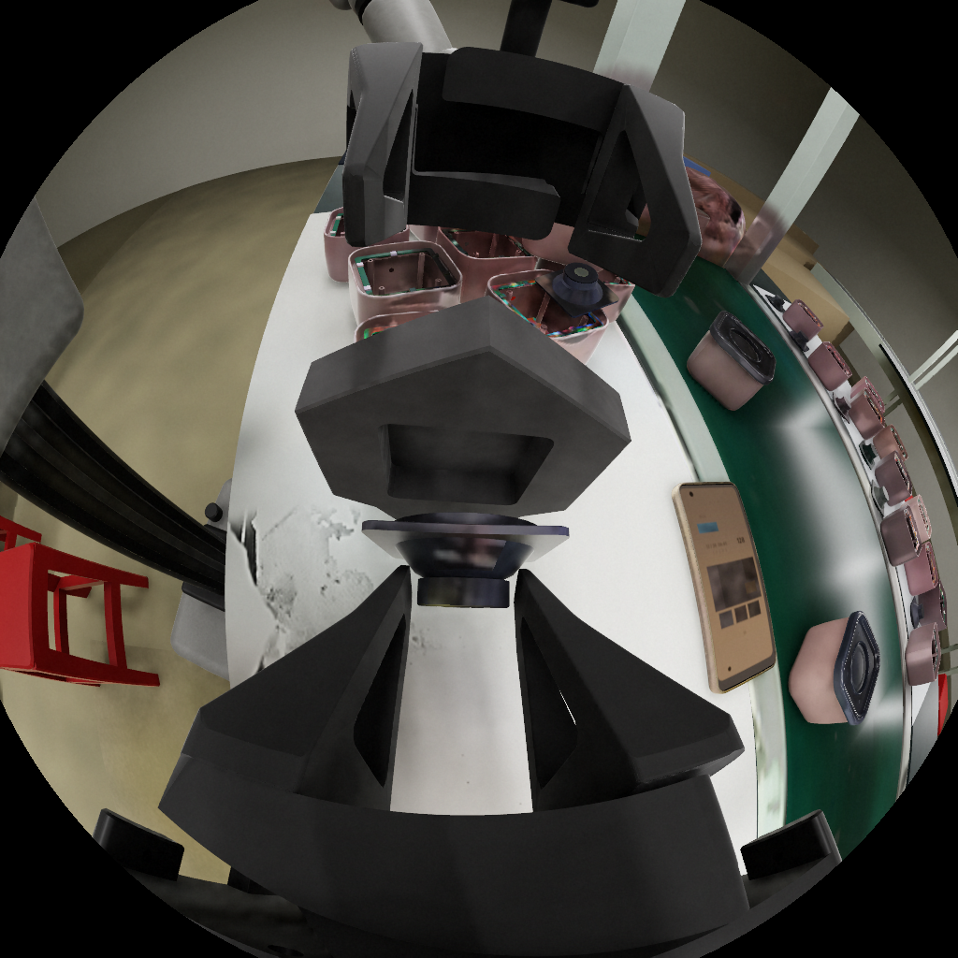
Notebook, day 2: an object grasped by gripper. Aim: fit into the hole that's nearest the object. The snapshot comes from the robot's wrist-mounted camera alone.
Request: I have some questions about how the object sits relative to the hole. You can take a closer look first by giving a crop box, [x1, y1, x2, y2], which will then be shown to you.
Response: [330, 310, 690, 670]
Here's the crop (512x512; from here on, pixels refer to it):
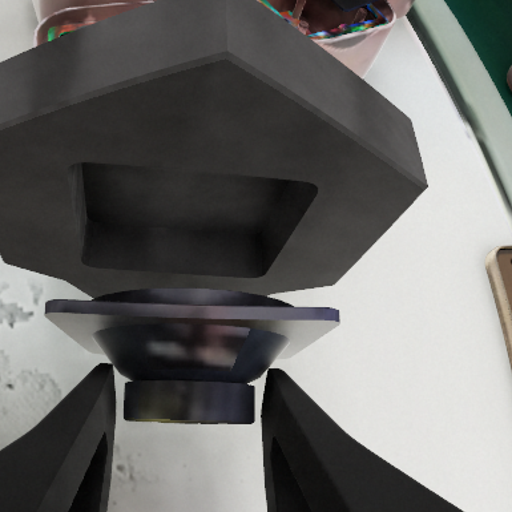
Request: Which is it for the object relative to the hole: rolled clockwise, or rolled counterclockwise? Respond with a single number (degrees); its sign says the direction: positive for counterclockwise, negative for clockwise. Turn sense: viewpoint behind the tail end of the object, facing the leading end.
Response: 6.1
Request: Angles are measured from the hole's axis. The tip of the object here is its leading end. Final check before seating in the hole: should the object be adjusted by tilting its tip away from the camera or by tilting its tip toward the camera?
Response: It should be adjusted by tilting its tip 6.1° away from the camera.
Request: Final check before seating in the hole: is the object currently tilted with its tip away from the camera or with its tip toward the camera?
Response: It is tilted with its tip 6.1° toward the camera.
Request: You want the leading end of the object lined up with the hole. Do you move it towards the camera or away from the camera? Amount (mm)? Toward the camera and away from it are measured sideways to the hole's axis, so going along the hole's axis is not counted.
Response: 5 mm away
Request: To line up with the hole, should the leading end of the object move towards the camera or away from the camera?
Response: away
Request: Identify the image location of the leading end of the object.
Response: [191, 311]
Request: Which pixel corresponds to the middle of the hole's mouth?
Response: [183, 231]
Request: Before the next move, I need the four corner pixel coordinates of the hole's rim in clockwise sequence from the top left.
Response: [65, 160], [323, 183], [262, 278], [82, 266]
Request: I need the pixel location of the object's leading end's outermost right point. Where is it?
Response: [296, 313]
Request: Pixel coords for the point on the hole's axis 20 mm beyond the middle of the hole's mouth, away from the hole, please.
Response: [181, 308]
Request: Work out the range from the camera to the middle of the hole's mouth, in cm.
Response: 12.8 cm
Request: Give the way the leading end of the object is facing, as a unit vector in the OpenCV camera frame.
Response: [0.02, -0.94, 0.35]
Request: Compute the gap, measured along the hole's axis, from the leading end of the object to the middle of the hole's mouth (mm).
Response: 22
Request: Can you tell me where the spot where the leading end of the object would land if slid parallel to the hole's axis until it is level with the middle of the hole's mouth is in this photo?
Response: [193, 221]
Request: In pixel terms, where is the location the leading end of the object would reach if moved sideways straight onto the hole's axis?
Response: [181, 318]
